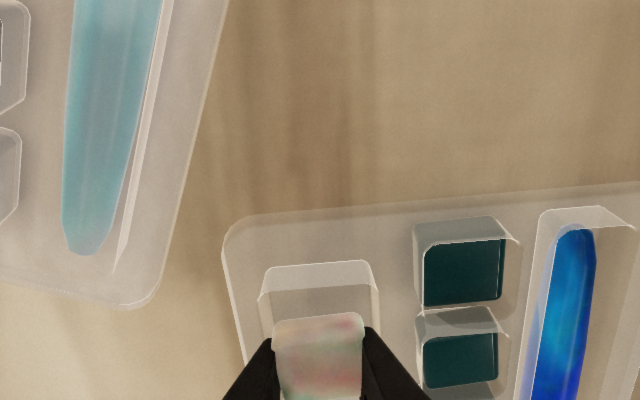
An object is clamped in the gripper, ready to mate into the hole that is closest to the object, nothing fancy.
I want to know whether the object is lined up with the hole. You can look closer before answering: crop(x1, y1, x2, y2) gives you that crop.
crop(220, 160, 460, 400)
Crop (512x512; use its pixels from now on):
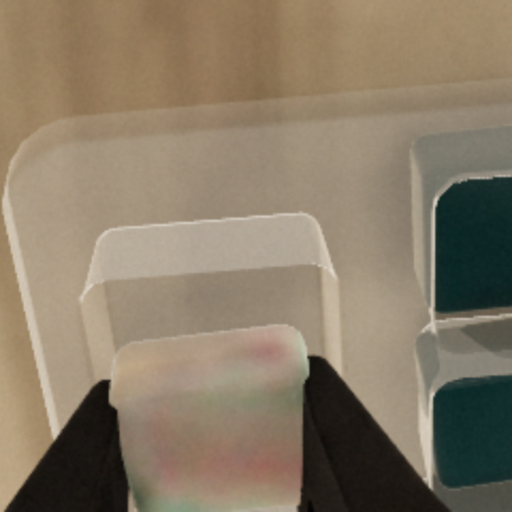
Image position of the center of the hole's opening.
(217, 368)
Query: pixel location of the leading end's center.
(217, 390)
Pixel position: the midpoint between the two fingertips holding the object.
(210, 409)
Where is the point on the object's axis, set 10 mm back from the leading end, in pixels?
(218, 457)
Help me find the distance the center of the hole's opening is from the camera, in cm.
12.0 cm
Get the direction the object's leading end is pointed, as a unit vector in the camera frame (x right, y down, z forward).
[-0.01, -0.42, 0.91]
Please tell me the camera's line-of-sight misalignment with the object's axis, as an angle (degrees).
42.0°
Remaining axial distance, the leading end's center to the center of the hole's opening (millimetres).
3 mm
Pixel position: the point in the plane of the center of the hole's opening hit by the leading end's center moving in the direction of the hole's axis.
(216, 371)
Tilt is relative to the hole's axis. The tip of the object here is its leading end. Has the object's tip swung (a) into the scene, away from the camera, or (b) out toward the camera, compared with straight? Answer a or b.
a
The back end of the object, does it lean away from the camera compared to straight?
No
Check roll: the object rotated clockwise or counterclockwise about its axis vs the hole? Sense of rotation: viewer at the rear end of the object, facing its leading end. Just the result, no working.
counterclockwise
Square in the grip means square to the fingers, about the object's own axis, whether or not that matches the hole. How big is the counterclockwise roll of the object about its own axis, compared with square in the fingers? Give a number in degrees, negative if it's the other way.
7.5
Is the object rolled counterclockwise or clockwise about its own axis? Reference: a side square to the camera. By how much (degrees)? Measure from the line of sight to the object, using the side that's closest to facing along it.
counterclockwise, 6.9°
